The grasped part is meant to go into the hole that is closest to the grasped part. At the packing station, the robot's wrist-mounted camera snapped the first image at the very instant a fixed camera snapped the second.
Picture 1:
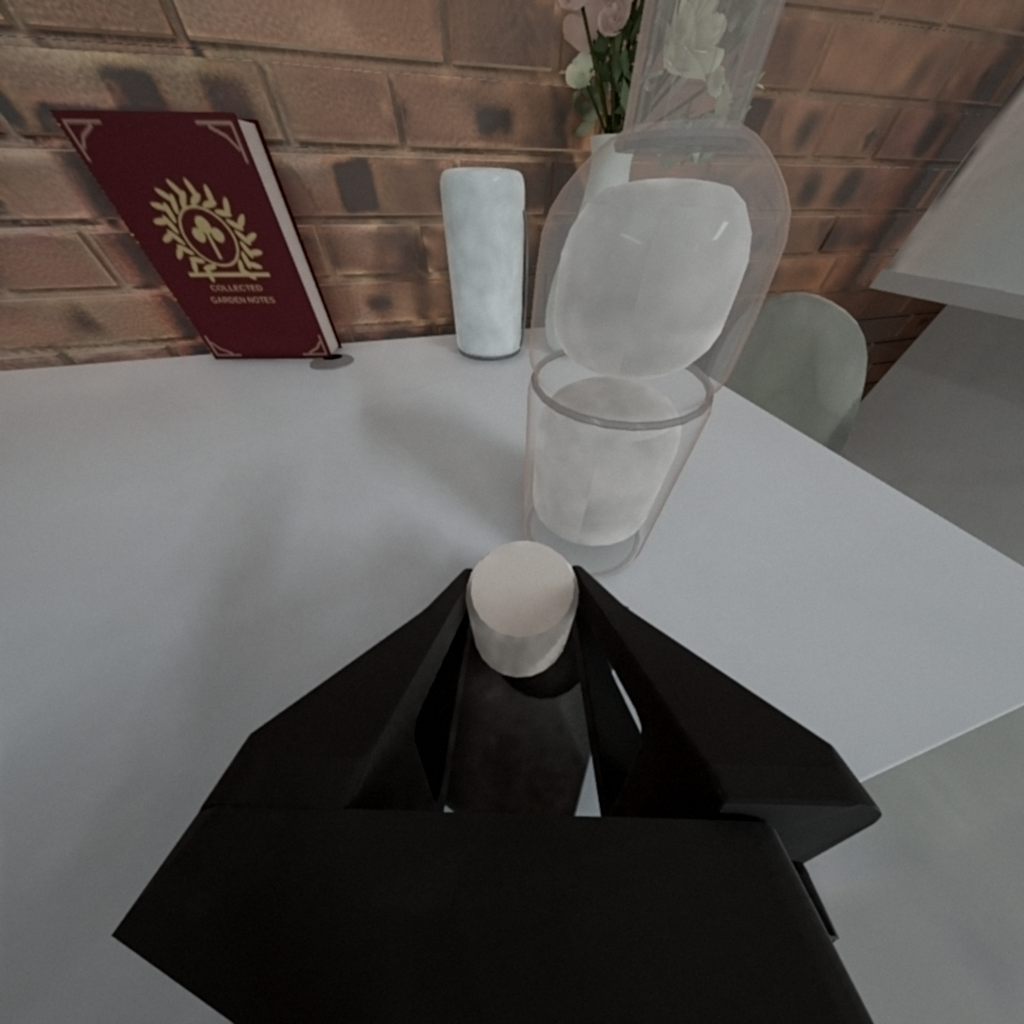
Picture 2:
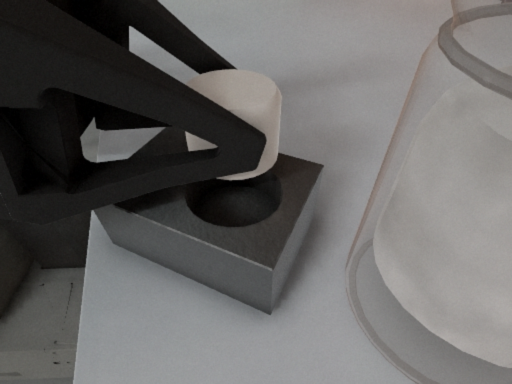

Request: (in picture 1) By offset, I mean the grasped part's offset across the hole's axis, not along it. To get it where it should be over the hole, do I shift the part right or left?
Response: right
